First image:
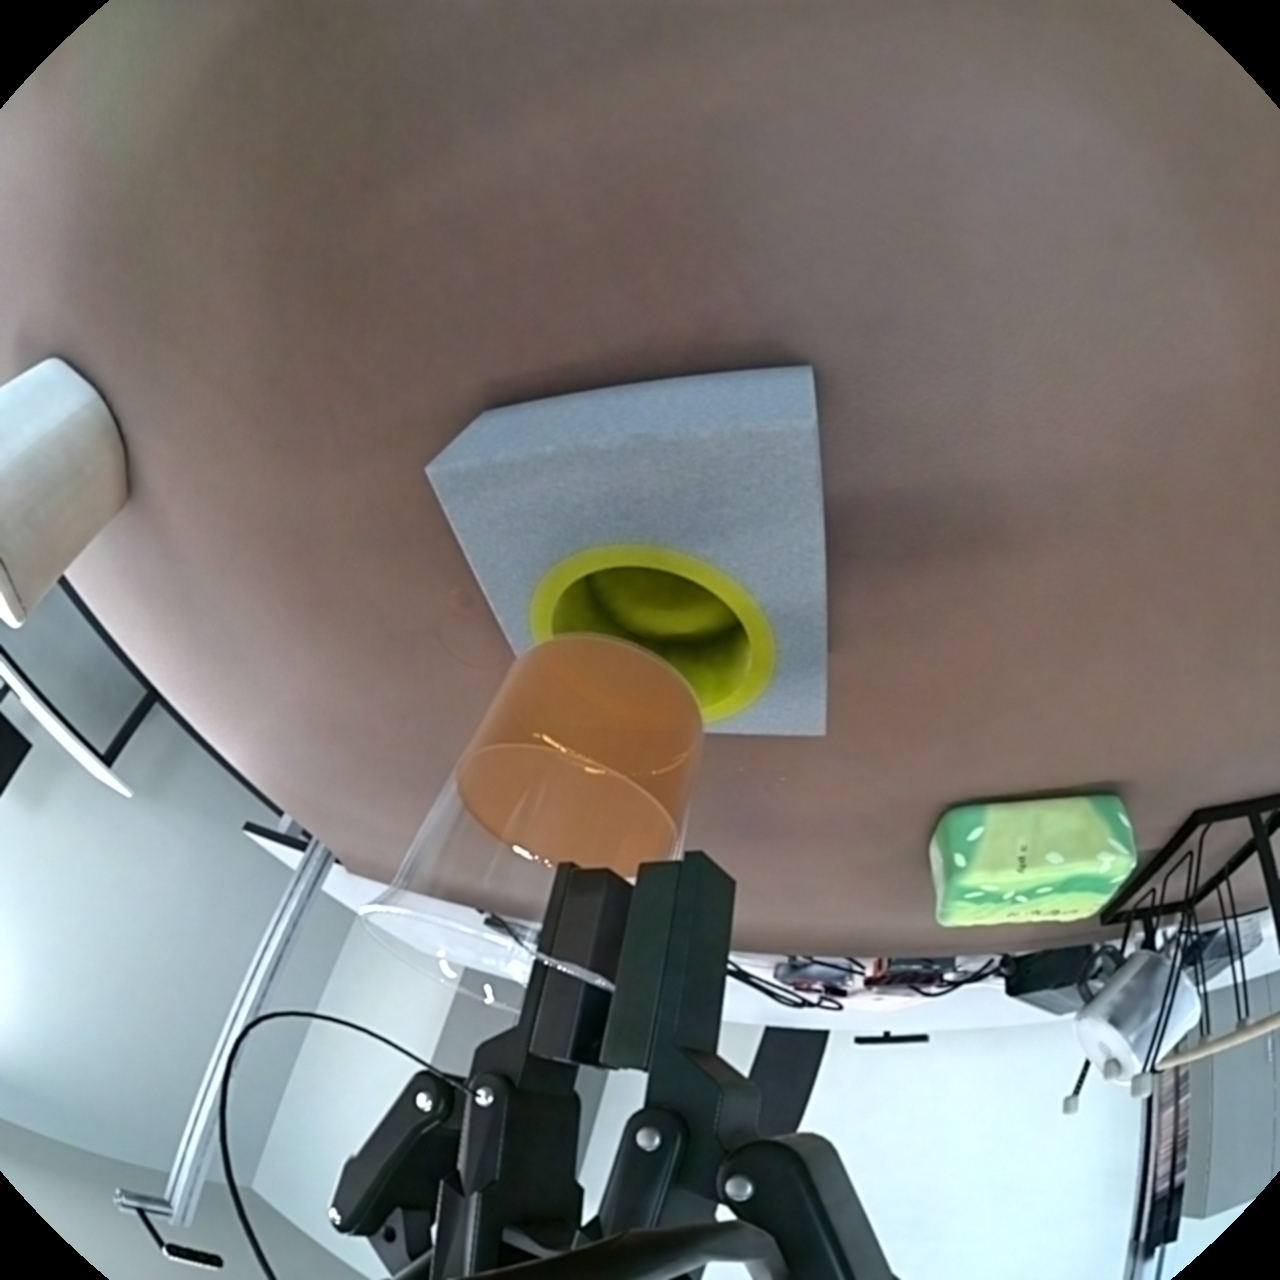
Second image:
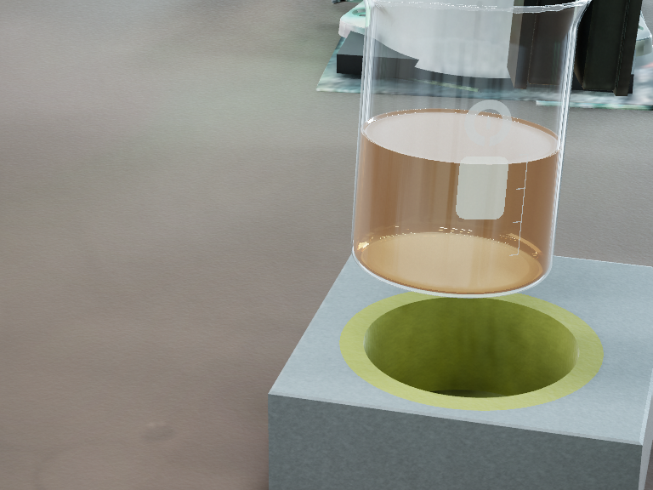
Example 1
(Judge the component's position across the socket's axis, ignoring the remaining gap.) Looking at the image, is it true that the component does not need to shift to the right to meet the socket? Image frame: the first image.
No

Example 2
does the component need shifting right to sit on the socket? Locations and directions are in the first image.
yes

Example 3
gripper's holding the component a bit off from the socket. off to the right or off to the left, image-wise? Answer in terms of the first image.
to the left

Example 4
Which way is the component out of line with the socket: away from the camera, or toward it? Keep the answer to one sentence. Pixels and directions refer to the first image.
It is out of line away from the camera.

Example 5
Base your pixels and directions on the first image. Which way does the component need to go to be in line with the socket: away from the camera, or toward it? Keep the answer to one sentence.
It needs to go toward the camera.

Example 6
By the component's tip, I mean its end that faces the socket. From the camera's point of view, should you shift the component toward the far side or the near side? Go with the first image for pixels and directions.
The near side

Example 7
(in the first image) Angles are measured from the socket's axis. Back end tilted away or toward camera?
toward

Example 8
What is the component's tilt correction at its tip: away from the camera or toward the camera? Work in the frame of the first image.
The tip needs 5.5° toward the camera.
